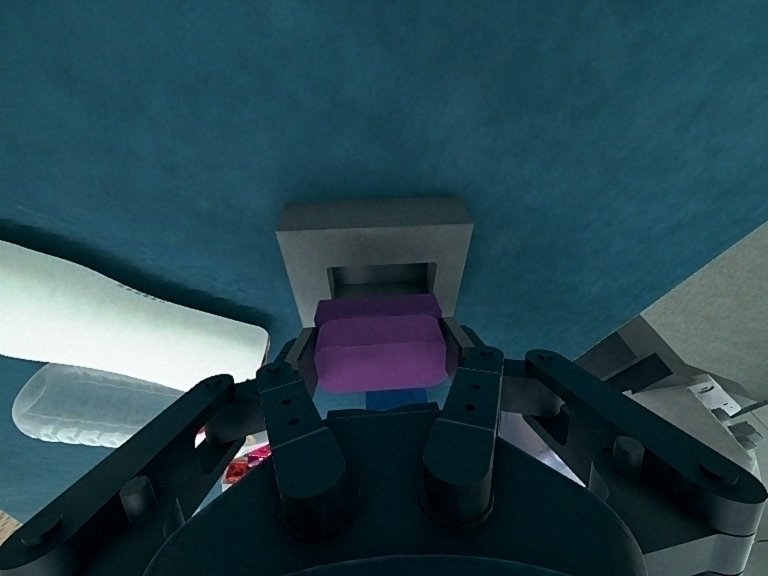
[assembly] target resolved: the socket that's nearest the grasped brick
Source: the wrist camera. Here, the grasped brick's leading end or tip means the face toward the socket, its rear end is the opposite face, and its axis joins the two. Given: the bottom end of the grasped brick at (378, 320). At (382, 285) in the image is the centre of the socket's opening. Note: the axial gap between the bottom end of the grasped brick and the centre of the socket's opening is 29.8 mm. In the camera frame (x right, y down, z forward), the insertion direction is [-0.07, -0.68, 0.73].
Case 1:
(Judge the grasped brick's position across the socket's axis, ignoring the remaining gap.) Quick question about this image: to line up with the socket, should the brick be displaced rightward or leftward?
It should be displaced rightward.
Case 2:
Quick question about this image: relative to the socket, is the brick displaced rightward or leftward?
It's displaced leftward.
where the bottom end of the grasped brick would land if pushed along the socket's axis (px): (375, 285)
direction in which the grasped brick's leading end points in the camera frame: [-0.06, -0.48, 0.87]
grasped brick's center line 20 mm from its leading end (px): (380, 342)
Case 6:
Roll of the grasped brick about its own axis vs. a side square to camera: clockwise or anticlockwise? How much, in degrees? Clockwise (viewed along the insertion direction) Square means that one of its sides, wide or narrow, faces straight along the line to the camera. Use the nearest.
1° clockwise
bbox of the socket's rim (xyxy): [326, 262, 437, 307]
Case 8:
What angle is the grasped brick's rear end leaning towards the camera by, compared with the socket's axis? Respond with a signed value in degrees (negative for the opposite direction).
14
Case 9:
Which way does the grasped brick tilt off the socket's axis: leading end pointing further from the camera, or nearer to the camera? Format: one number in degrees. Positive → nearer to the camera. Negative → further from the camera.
-14
